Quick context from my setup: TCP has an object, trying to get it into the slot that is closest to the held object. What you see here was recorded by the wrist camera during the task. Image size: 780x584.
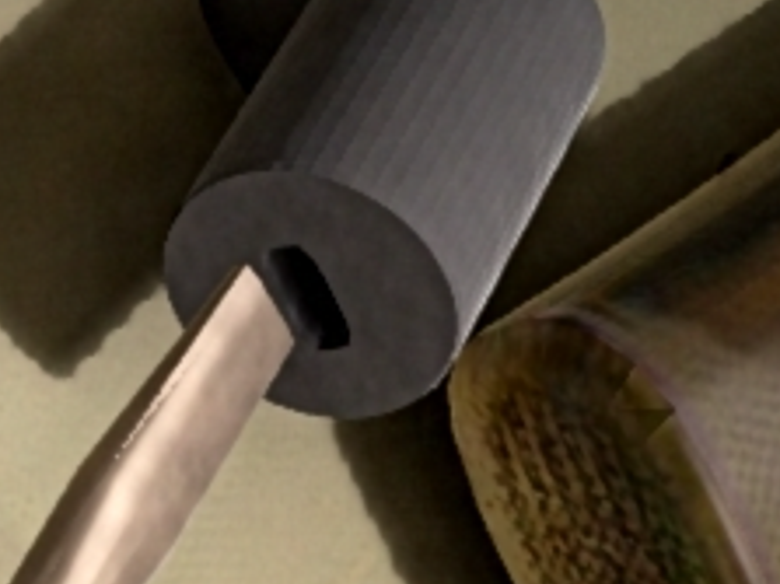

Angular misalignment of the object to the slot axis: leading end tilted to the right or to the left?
right
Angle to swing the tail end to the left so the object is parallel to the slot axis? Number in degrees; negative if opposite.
-3
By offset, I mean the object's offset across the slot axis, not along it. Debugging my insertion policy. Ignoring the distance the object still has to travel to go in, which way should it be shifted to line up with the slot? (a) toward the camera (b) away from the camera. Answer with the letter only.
b
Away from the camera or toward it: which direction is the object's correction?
Away from the camera.
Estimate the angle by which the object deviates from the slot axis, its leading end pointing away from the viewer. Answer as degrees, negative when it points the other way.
-11
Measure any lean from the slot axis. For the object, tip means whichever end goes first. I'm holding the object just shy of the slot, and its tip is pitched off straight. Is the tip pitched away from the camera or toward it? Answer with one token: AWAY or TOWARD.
TOWARD
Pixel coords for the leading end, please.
(265, 304)
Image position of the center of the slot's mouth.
(306, 299)
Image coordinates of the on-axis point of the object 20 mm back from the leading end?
(107, 535)
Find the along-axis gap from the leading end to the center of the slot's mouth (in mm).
9.7 mm
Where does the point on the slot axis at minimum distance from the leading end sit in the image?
(253, 391)
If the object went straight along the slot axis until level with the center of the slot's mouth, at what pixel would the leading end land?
(319, 211)
